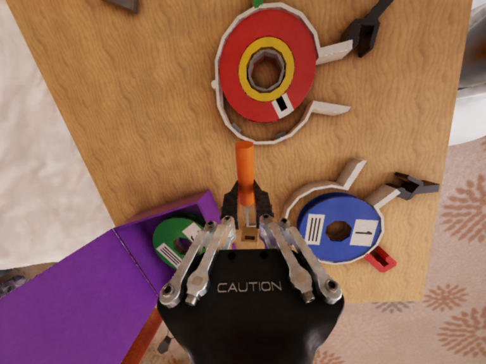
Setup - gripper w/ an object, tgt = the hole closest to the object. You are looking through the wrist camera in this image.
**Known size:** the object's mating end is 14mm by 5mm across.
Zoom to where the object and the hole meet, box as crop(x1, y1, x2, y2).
crop(220, 160, 320, 260)
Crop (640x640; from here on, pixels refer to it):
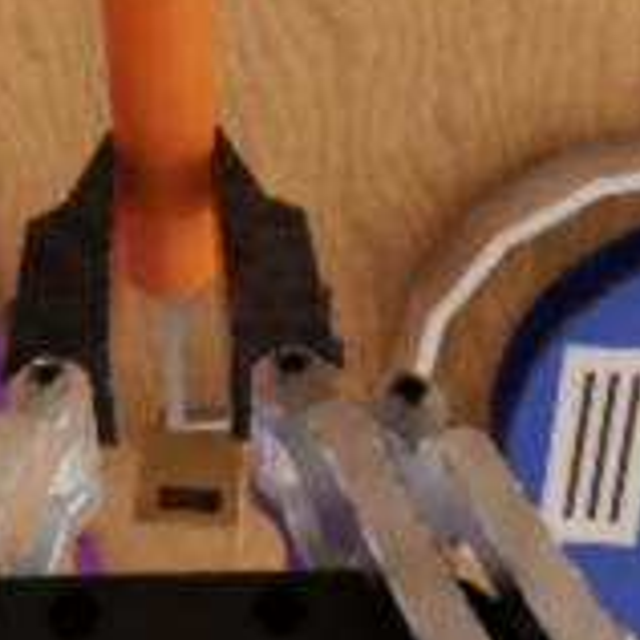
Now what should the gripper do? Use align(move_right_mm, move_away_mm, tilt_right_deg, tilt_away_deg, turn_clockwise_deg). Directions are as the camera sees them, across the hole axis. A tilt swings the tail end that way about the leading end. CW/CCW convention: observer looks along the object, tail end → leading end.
align(-2.9, -2.9, -1, 2, 8)
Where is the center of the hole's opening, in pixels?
[188, 499]
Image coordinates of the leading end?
[197, 420]
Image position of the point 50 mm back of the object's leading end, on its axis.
[194, 264]
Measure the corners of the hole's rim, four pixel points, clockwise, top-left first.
[158, 485], [221, 489], [220, 513], [155, 509]
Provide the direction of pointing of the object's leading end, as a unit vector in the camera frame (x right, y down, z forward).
[0.05, 0.79, 0.62]
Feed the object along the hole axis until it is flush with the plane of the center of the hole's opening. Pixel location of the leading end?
[200, 488]
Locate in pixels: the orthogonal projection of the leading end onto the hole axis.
[185, 431]
